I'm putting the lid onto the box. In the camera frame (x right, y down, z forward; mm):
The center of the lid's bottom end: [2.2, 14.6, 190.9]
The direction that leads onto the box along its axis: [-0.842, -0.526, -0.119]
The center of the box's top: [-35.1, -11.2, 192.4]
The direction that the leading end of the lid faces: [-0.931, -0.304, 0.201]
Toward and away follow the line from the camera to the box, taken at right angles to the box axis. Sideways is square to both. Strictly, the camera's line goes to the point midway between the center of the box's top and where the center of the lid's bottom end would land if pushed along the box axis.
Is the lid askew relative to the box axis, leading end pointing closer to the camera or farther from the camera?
farther
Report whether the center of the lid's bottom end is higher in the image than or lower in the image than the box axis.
lower
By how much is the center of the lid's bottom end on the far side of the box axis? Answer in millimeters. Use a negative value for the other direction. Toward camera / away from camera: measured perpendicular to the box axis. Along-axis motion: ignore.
-6.8
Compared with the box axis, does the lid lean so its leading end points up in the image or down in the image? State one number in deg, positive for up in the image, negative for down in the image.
-12.6
